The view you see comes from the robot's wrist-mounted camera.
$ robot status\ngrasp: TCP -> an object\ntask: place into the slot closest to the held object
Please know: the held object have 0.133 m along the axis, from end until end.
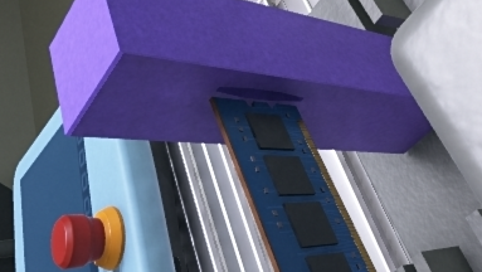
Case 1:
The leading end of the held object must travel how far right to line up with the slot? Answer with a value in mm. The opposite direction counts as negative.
3

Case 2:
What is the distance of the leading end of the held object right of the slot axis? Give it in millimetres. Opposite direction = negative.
-3

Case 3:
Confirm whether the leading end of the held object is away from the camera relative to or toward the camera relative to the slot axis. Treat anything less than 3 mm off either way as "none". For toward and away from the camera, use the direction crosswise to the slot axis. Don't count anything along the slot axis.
none

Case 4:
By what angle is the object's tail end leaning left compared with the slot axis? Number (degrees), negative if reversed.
-1
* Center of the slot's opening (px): (262, 94)
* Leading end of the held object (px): (254, 102)
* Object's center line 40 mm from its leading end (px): (312, 235)
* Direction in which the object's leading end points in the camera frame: [-0.35, -0.73, 0.59]
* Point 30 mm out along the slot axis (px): (303, 189)
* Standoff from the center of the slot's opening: 1 mm
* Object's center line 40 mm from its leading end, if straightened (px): (311, 235)
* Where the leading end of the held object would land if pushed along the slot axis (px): (253, 99)
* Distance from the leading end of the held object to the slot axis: 3 mm
